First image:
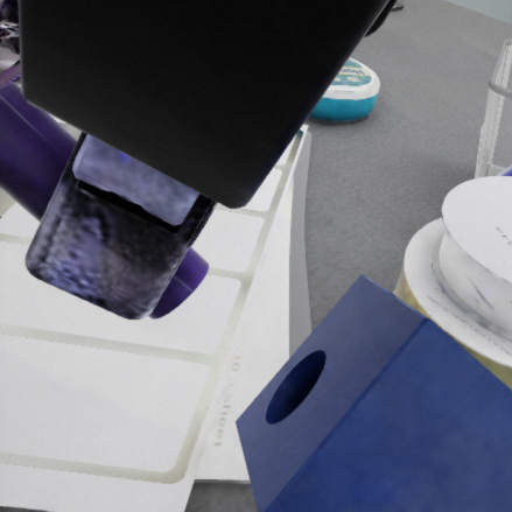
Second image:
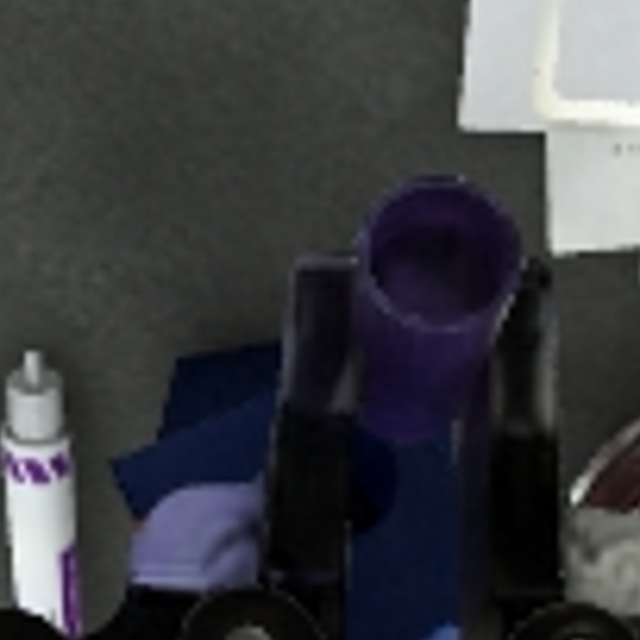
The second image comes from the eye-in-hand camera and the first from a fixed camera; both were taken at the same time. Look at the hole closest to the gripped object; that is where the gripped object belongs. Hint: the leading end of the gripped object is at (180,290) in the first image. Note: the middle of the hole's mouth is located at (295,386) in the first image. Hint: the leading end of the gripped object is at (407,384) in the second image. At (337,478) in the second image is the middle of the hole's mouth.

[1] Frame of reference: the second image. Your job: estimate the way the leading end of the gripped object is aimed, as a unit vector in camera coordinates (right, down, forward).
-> [-0.05, 0.40, 0.91]

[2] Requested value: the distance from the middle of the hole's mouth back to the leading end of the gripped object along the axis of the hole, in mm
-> 27.7

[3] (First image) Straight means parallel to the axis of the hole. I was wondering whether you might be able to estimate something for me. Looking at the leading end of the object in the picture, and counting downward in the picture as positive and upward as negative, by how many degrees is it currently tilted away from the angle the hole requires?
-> +4°

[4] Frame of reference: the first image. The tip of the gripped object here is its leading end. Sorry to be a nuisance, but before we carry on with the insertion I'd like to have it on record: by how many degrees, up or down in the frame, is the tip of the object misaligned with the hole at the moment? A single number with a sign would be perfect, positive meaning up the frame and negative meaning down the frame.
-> -4°

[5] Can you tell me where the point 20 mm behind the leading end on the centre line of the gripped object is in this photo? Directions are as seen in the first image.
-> (98,216)

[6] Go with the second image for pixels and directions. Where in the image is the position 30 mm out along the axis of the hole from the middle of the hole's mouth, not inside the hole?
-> (354,400)

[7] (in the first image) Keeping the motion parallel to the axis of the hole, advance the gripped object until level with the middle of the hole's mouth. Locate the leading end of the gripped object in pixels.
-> (290,374)

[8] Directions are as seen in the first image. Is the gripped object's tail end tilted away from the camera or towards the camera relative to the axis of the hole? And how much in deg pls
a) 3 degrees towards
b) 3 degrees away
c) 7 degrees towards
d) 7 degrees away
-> c

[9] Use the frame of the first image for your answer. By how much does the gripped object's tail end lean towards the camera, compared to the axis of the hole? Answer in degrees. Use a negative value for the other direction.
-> 7

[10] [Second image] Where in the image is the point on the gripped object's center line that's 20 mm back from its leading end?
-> (419,337)

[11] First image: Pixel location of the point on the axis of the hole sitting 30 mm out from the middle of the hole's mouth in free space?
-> (170,291)

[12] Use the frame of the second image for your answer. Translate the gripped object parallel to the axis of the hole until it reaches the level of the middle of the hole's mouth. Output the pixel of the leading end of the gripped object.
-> (383,458)

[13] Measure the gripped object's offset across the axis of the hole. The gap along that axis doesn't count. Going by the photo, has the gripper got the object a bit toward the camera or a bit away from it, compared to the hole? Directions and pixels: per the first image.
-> A bit away from the camera, 7.0 mm.

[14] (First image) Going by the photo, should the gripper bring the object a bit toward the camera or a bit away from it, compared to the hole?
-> A bit toward the camera, 7.0 mm.
